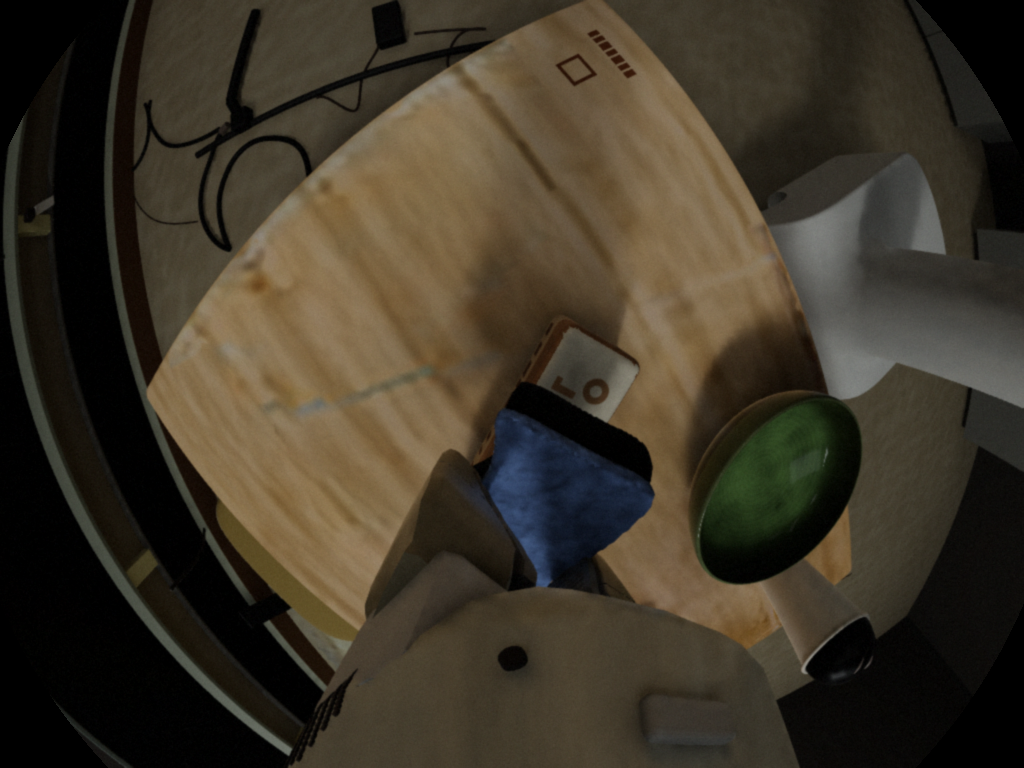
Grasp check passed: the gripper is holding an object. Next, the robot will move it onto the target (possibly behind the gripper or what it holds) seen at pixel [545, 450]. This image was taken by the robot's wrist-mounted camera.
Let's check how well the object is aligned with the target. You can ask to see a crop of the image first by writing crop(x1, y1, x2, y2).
crop(360, 190, 730, 560)
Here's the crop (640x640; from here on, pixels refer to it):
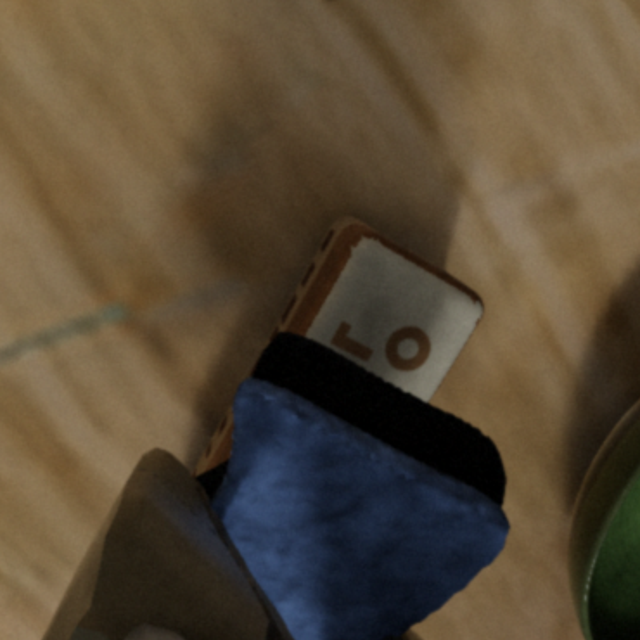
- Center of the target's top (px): (320, 451)
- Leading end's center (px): (300, 508)
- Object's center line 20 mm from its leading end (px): (284, 545)
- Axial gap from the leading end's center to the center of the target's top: 40 mm
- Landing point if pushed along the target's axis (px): (292, 450)
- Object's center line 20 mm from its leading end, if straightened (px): (304, 544)

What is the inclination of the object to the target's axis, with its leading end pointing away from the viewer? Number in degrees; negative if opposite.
0

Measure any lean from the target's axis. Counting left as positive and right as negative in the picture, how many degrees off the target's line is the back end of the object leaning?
16°

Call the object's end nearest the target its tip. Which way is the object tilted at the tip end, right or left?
Right

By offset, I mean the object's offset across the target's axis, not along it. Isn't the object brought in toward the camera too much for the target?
Yes

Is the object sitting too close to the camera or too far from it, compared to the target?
Too close

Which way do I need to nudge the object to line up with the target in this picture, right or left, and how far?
Right, 10 mm
